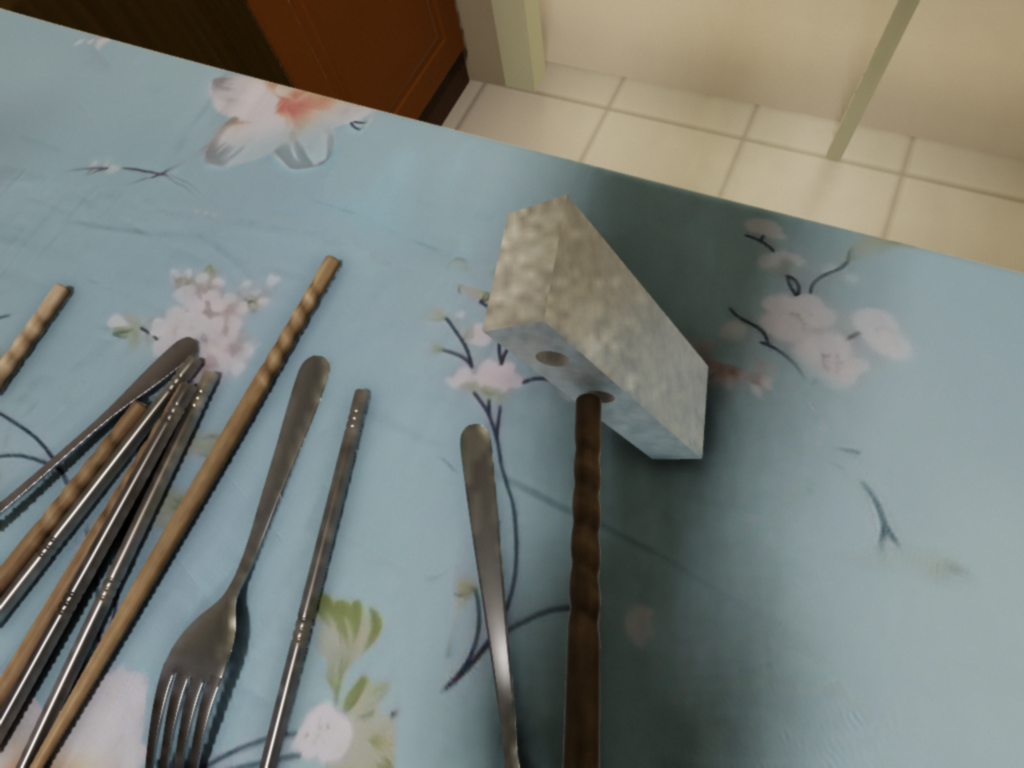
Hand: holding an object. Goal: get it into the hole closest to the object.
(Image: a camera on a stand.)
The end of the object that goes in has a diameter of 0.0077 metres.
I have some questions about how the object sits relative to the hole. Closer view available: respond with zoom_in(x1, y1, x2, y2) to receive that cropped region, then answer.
zoom_in(530, 360, 660, 490)
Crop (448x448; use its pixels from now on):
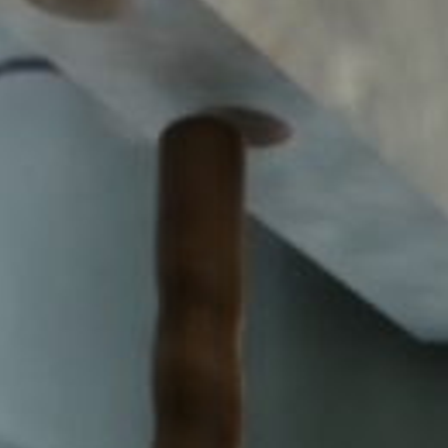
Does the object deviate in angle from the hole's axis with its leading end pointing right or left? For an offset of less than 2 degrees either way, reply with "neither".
left
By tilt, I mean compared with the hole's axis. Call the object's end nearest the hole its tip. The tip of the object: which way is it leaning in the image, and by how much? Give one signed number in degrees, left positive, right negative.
6°
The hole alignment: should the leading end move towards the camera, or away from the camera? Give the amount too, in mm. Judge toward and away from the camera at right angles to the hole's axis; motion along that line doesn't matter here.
6.1 mm away
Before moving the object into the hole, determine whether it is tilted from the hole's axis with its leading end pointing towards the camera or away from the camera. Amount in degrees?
12 degrees away
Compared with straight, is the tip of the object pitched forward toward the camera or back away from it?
The tip is pitched back away from the camera.
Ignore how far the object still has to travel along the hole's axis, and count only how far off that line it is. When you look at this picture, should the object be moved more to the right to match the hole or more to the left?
right
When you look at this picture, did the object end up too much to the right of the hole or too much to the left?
left
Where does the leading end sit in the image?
(201, 134)
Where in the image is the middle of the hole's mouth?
(239, 127)
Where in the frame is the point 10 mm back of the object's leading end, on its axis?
(199, 233)
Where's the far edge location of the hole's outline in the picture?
(236, 146)
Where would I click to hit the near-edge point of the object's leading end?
(203, 109)
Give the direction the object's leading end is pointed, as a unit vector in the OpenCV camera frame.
[0.09, -0.82, 0.56]
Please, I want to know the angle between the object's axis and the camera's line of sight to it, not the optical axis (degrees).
57
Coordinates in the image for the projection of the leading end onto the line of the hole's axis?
(234, 164)
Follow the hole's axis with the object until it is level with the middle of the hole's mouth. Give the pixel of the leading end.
(207, 96)
